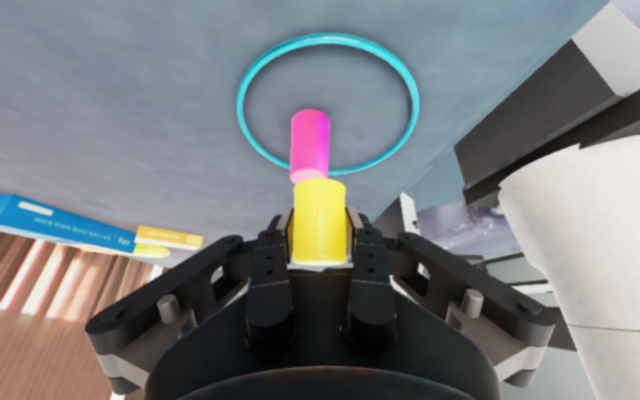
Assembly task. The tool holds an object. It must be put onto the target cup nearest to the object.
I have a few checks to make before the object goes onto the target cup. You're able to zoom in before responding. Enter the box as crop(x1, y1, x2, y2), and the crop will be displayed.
crop(220, 120, 400, 300)
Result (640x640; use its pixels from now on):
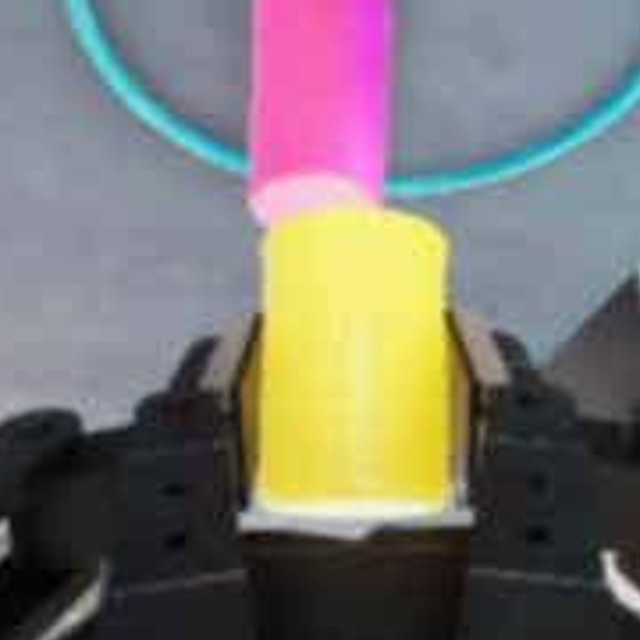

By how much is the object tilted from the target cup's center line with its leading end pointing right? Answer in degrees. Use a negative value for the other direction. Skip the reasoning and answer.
-0.5

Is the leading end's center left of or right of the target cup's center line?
right

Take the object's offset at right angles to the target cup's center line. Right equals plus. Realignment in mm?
-8.2 mm

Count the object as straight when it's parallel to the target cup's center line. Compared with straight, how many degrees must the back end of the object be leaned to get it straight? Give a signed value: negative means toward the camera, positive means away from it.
-3.8°

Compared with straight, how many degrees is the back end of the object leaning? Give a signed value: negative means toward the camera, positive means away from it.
+3.8°

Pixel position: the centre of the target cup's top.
(315, 211)

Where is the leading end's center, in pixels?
(354, 248)

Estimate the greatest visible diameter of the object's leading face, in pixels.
183

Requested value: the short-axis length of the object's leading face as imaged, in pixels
75

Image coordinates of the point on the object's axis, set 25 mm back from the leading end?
(353, 367)

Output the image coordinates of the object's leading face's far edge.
(351, 282)

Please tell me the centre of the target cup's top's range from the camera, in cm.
16.6 cm

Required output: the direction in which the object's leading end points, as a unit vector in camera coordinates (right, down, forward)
[0.00, -0.93, 0.36]

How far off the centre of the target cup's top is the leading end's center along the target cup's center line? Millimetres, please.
9.4 mm

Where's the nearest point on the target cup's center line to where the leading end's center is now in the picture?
(314, 251)

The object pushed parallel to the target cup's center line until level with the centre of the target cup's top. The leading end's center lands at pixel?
(354, 208)
